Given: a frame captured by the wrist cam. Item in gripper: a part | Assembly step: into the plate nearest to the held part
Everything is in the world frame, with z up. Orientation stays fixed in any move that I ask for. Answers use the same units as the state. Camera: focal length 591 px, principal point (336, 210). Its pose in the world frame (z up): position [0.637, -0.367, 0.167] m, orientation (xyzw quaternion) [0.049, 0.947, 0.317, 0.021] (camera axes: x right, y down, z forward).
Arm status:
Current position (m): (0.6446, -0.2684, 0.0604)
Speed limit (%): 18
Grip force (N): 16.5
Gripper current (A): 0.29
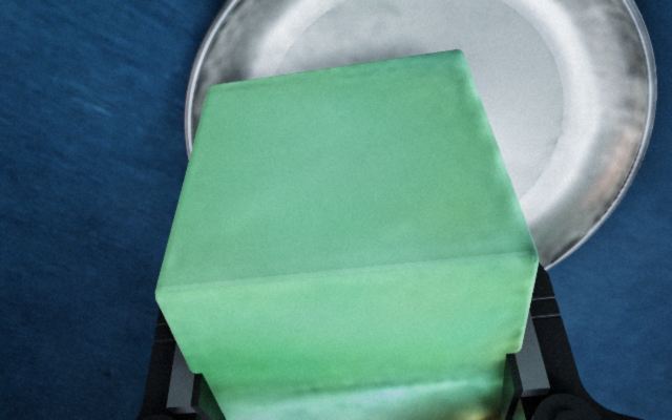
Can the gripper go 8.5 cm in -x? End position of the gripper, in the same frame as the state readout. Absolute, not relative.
(0.5596, -0.2684, 0.0604)
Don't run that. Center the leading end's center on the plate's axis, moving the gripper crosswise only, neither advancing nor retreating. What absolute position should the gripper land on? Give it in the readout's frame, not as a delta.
(0.6233, -0.2673, 0.0604)
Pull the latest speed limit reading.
18%
